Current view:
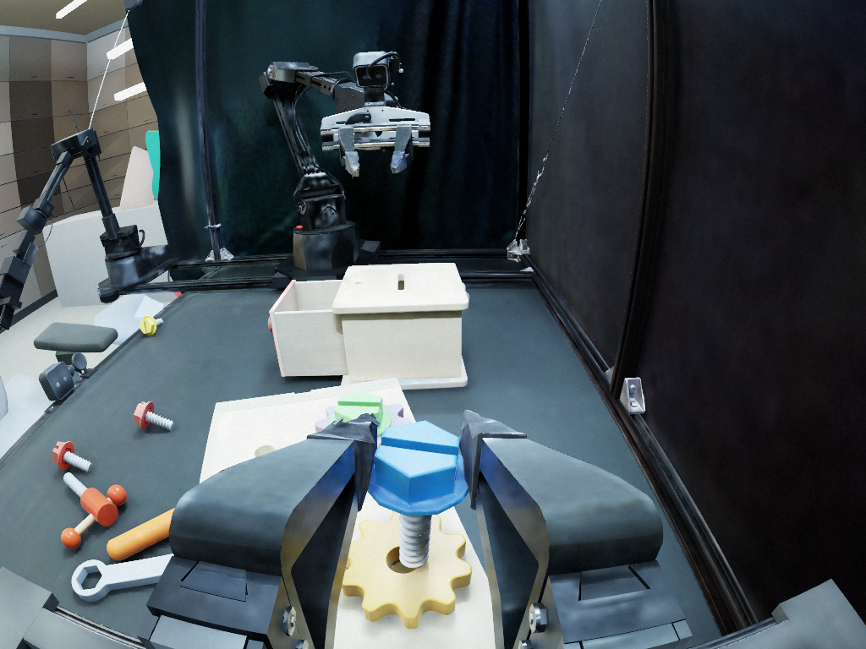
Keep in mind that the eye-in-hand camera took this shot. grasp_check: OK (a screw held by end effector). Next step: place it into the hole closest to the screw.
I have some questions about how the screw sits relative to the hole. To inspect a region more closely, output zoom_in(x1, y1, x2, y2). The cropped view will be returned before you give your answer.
zoom_in(350, 460, 480, 590)
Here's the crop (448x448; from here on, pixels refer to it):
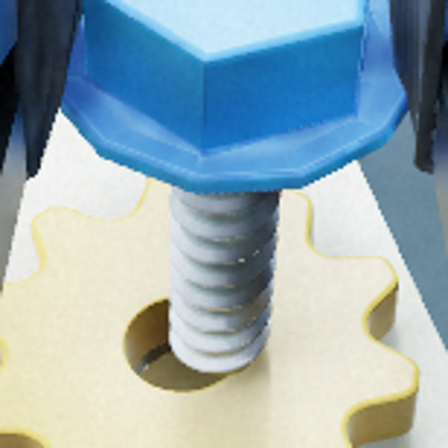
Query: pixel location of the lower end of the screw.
[219, 337]
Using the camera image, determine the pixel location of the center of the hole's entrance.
[183, 342]
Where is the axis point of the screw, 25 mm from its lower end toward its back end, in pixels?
[224, 200]
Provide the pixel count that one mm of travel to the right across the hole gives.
8.8
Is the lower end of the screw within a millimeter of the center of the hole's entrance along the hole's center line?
Yes
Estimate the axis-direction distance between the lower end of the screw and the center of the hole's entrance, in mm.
0.9 mm
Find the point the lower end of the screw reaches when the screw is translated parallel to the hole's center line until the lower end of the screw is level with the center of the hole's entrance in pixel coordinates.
[219, 341]
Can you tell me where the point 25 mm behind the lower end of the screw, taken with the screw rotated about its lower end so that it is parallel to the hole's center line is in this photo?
[209, 204]
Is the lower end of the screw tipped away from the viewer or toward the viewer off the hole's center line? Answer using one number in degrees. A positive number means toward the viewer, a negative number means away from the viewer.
1
